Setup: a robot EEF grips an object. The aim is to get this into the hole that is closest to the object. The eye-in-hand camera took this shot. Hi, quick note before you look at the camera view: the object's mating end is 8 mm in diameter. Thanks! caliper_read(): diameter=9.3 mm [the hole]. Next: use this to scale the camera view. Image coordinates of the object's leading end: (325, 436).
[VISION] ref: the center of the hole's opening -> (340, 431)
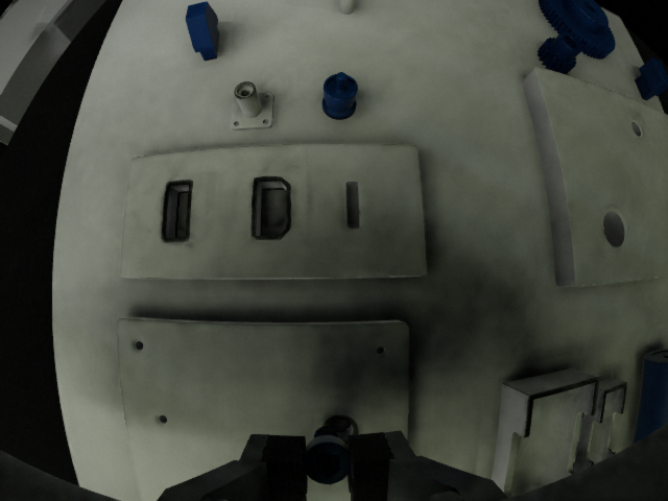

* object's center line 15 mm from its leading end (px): (326, 449)
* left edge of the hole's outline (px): (327, 431)
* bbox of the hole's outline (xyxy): [327, 419, 353, 442]
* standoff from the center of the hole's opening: 6 mm
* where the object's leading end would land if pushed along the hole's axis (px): (325, 430)
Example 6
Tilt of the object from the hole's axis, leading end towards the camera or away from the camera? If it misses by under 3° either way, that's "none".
away
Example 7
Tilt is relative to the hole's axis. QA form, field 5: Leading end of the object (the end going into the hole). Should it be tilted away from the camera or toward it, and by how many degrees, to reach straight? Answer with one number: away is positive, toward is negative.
-10°
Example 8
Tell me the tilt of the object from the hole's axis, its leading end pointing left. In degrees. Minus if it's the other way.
1
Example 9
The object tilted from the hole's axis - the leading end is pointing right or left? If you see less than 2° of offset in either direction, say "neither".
neither
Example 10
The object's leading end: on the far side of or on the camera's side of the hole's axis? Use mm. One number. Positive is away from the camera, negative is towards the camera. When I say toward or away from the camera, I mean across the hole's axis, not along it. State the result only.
-1
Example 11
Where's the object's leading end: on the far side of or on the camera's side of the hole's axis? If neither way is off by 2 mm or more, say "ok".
ok
